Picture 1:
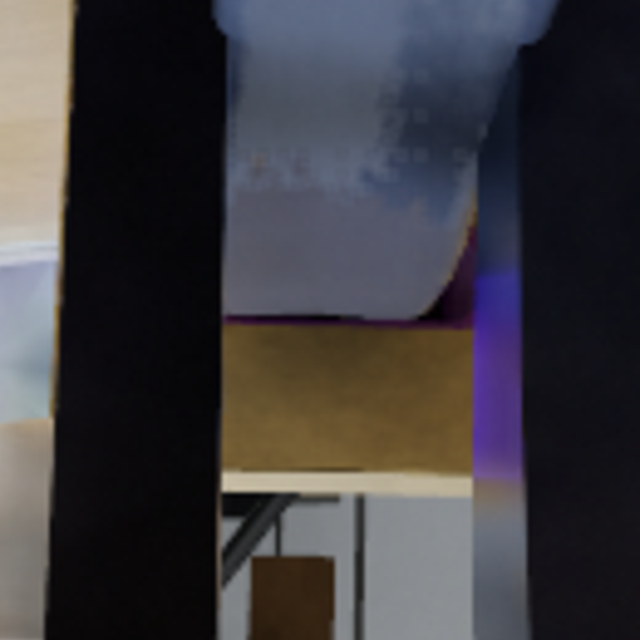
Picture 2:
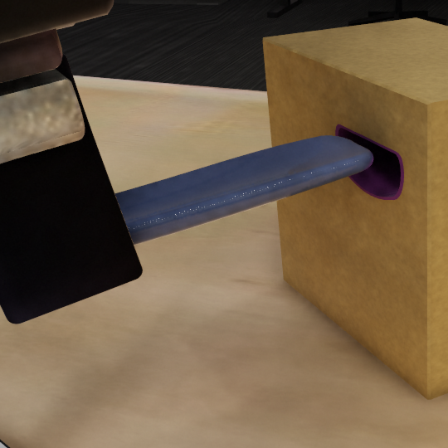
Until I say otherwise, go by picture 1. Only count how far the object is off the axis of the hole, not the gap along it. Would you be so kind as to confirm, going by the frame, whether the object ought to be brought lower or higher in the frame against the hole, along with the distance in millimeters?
Higher, 4.0 mm

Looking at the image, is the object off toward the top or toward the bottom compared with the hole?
It's off toward the bottom of the image.

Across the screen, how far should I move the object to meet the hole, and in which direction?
1.1 mm to the right

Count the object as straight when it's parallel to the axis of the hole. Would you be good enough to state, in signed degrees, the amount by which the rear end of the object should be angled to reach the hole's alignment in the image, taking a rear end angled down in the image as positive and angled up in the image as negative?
+5°

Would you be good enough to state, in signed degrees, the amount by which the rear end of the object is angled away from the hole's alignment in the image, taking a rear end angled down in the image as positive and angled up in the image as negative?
-5°
